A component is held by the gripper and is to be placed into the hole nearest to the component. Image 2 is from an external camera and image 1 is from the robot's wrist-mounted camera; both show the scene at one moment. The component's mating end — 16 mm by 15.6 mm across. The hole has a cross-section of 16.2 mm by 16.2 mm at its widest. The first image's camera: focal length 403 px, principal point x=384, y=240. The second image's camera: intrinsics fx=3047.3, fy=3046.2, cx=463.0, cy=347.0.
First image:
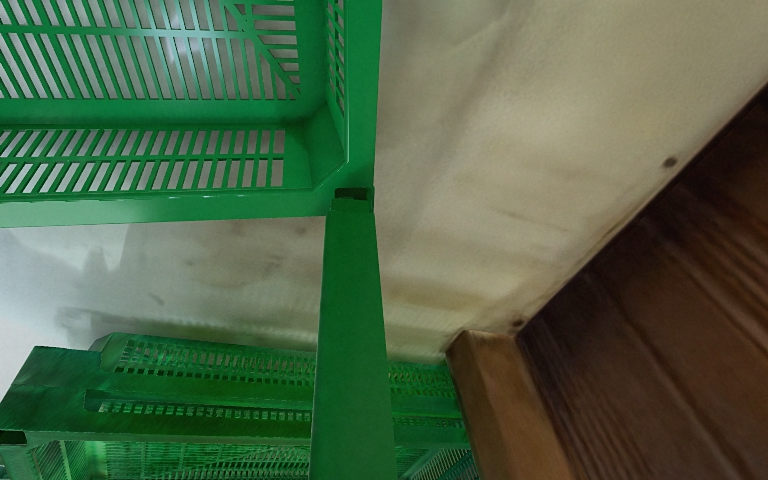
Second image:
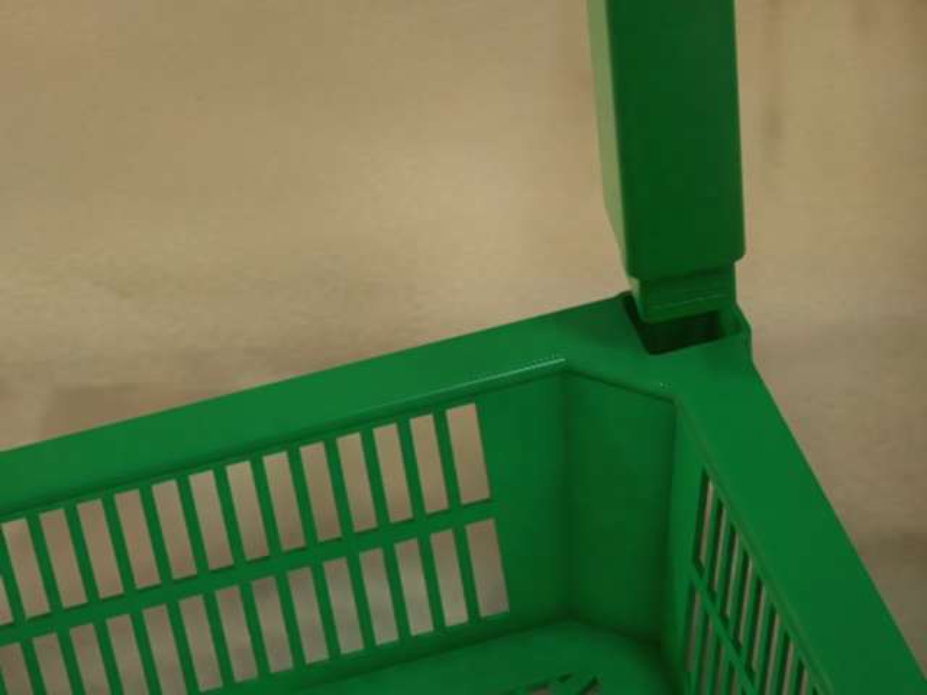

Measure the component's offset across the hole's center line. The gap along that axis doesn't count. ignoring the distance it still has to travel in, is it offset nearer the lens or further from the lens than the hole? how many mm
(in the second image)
nearer the lens, 2.9 mm
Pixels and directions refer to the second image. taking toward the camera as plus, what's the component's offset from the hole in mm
+2.9 mm
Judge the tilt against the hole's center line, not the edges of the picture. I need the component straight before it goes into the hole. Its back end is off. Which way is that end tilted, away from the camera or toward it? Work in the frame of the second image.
Toward the camera.
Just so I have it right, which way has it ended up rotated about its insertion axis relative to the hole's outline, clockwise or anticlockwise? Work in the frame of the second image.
Clockwise
